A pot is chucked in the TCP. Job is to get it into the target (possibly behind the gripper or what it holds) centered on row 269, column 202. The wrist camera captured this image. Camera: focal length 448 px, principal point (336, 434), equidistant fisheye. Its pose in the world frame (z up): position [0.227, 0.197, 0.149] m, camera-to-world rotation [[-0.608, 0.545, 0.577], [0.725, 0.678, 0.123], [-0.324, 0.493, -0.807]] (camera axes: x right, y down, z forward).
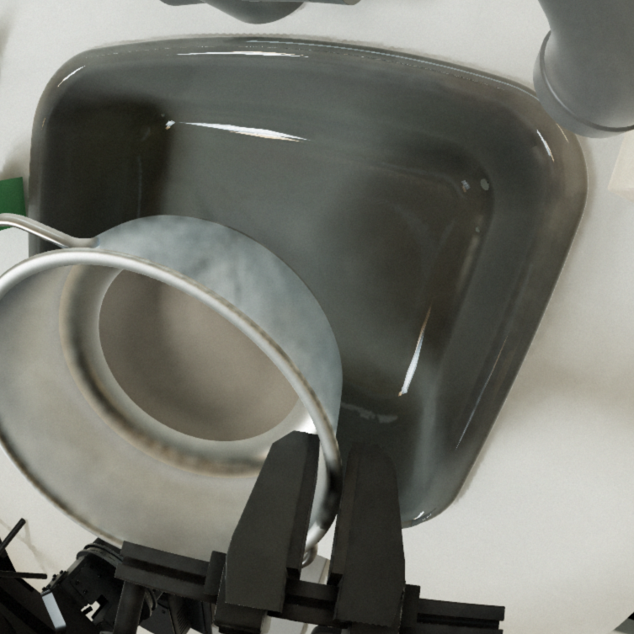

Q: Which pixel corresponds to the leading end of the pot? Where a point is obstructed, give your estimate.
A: (194, 356)

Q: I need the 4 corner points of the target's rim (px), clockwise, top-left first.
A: (44, 70), (582, 125), (414, 536), (42, 371)

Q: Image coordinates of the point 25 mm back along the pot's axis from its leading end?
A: (165, 398)

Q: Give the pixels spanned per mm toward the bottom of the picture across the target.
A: 2.5

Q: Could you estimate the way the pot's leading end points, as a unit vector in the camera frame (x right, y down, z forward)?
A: [0.14, -0.67, 0.73]

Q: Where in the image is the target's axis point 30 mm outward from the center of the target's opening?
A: (151, 288)

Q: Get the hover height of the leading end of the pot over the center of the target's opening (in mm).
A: 20

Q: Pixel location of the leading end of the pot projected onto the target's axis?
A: (170, 281)

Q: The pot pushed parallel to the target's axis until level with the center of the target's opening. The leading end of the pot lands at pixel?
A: (222, 338)

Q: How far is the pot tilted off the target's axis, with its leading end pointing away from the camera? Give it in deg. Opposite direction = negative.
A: 6

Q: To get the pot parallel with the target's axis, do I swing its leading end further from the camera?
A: No

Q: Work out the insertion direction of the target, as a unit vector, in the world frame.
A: [0.00, 0.00, -1.00]

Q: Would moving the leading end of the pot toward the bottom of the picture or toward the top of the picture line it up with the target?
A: Up

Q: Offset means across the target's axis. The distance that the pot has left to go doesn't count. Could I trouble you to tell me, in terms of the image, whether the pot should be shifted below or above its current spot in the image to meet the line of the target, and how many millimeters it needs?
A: Above, 28 mm

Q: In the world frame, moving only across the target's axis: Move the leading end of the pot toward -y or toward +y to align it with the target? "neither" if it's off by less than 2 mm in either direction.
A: -y

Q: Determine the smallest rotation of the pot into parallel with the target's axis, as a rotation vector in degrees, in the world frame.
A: [15, -1, 0]

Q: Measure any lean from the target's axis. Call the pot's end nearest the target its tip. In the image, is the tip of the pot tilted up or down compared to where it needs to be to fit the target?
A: up

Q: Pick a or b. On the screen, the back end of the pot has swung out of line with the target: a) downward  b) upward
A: a

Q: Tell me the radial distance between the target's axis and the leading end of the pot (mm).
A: 29
